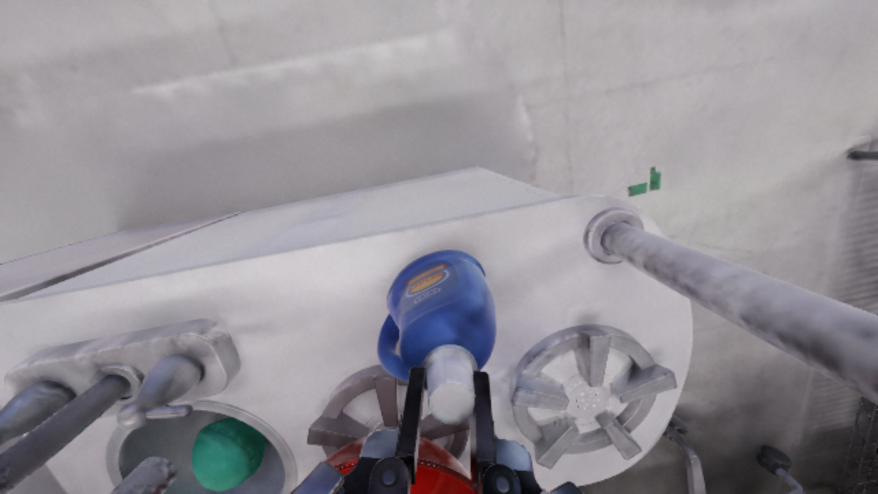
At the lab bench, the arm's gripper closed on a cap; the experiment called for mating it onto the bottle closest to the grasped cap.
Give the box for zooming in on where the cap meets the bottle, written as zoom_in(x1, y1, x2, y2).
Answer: zoom_in(380, 310, 520, 450)
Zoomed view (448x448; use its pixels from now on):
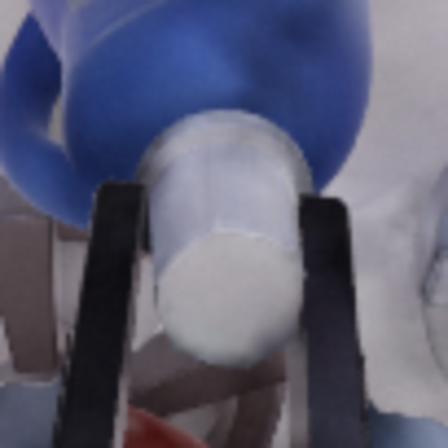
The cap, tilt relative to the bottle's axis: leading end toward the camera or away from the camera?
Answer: away
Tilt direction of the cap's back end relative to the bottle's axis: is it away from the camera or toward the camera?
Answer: toward
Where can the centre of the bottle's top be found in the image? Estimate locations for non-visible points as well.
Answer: [221, 176]
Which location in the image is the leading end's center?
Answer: [222, 190]
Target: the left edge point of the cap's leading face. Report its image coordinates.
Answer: [133, 202]
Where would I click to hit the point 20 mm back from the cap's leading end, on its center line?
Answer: [230, 281]
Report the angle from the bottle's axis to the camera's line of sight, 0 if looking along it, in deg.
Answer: 38.1 degrees
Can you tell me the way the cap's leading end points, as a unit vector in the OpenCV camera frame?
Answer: [-0.02, -0.19, 0.98]
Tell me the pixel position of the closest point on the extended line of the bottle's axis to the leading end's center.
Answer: [223, 188]
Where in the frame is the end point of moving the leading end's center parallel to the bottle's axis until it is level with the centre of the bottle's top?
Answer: [220, 178]
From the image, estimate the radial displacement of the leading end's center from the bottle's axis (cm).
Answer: 0.04 cm
